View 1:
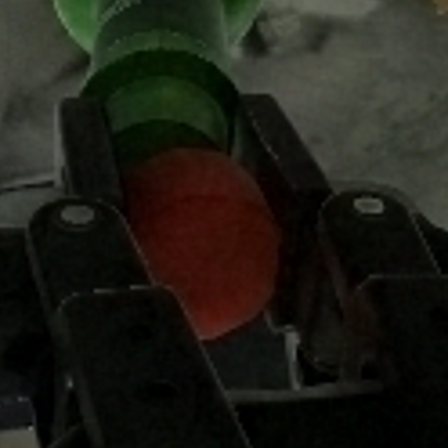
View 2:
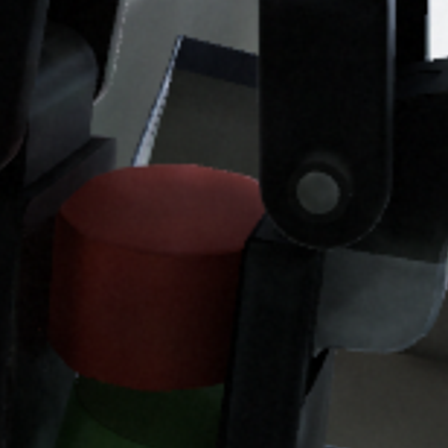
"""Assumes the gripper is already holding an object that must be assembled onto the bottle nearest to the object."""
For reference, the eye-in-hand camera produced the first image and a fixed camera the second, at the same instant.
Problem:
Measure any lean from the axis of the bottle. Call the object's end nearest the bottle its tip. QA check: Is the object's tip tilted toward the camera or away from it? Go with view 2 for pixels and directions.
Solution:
The tip is tilted 4° away from the camera.
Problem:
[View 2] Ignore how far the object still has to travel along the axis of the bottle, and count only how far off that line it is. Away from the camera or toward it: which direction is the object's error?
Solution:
Away from the camera.
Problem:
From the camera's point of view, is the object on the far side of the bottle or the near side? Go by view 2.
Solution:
The far side
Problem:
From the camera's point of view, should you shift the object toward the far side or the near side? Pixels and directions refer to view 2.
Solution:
The near side
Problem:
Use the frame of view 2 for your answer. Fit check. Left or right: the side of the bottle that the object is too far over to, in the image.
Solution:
Left
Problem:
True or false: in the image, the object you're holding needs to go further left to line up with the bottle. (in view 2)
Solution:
False
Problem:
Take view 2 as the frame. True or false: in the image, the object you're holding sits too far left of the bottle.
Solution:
True
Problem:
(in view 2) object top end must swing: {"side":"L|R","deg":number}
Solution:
{"side":"R","deg":10}
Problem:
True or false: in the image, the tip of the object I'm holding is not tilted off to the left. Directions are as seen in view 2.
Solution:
True
